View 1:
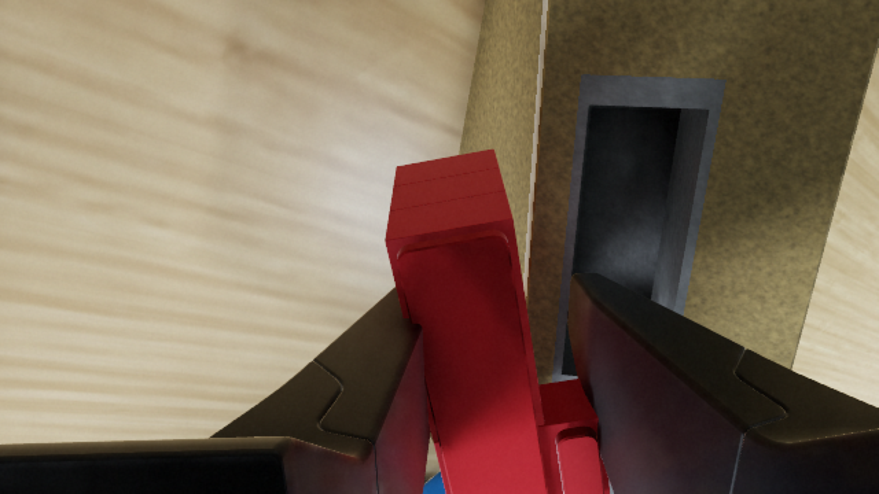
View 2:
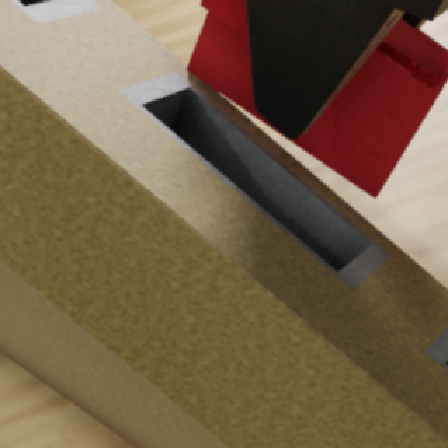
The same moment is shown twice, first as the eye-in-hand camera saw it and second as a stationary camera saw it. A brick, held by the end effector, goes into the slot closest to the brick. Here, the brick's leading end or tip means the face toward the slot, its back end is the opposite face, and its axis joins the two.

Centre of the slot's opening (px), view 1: [628, 255]
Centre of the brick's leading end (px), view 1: [469, 287]
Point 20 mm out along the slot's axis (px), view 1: [646, 315]
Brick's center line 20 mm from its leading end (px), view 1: [476, 352]
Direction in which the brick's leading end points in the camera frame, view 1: [-0.01, -0.42, 0.91]
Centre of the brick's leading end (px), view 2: [295, 120]
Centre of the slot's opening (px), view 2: [261, 177]
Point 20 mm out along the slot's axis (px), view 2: [306, 96]
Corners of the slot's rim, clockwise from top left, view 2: [141, 104], [188, 87], [372, 244], [337, 272]
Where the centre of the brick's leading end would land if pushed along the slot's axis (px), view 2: [291, 126]
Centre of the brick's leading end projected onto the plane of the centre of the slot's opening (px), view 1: [470, 282]

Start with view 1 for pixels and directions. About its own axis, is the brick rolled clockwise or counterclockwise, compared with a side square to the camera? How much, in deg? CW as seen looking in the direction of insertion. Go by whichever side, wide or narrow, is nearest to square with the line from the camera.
4° counterclockwise

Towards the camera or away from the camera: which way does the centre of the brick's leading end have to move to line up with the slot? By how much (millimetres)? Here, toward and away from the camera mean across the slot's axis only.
4 mm towards

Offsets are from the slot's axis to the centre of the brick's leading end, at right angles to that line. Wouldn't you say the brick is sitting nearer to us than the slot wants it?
No

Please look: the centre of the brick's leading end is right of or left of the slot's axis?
Left

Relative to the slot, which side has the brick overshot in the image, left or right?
Left

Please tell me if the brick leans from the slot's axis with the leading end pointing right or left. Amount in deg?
7° left

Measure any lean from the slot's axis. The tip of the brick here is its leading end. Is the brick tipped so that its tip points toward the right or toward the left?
Its tip points toward the left.

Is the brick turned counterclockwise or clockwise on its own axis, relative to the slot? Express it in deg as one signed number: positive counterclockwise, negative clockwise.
11

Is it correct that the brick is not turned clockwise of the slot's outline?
Yes

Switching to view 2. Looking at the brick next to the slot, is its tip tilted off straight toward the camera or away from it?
Its tip is tilted off away from the camera.

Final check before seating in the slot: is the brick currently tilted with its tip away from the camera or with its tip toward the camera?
It is tilted with its tip 7° away from the camera.
